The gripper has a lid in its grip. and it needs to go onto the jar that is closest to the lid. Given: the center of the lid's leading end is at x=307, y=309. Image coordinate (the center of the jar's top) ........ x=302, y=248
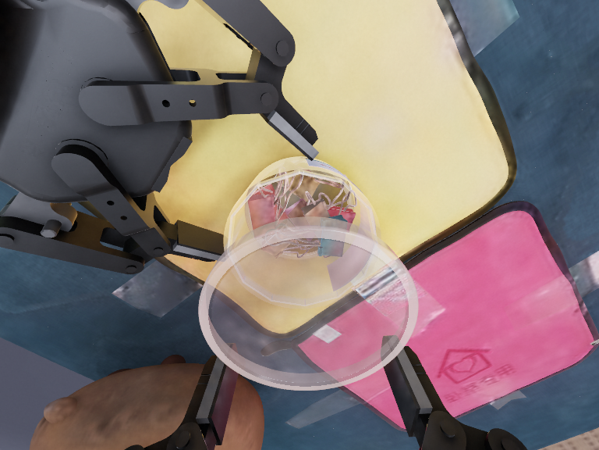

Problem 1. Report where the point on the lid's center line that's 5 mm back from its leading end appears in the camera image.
x=308, y=317
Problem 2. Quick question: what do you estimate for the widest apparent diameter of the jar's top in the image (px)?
150 px
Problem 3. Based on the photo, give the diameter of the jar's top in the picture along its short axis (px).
132 px
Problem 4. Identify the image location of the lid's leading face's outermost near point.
x=299, y=217
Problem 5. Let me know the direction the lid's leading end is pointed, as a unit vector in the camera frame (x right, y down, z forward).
[-0.01, -0.41, 0.91]
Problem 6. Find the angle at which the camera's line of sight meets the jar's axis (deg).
30°
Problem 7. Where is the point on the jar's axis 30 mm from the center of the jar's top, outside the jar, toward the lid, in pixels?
x=305, y=279
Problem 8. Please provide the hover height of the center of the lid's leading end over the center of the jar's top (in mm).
33 mm
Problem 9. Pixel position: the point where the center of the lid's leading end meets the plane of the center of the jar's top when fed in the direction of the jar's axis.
x=304, y=270
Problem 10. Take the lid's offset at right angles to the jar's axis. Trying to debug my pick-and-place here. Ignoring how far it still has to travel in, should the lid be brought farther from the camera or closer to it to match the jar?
Closer
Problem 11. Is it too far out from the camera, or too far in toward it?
Too far out from the camera, 16 mm.
